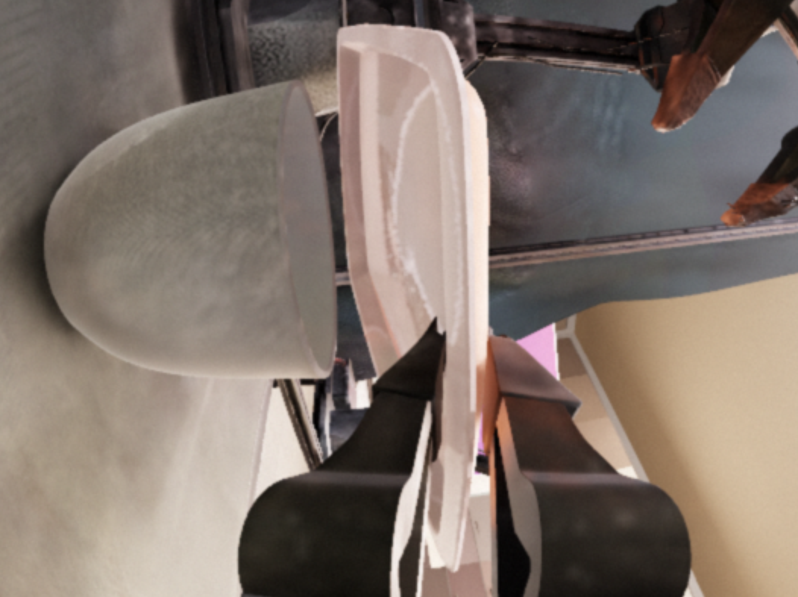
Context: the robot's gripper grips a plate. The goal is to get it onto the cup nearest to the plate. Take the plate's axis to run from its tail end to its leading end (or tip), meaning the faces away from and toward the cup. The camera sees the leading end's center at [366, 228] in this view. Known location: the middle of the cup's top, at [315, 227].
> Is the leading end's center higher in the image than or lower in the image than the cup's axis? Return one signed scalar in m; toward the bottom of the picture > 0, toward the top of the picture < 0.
+0.002
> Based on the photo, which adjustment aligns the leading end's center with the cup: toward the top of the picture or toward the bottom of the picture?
up
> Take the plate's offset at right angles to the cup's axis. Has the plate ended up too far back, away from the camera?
No
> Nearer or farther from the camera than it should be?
nearer
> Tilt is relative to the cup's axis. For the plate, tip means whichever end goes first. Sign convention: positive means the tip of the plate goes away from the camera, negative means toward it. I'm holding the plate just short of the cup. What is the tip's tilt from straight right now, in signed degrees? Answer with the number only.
-10
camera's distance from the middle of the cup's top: 21.9 cm
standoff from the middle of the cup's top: 0.022 m
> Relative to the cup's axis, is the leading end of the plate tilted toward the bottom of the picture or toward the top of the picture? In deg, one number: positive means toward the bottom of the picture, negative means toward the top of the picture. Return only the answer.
0
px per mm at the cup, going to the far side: 0.4
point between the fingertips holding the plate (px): [467, 351]
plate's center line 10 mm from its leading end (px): [392, 225]
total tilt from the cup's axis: 10 degrees
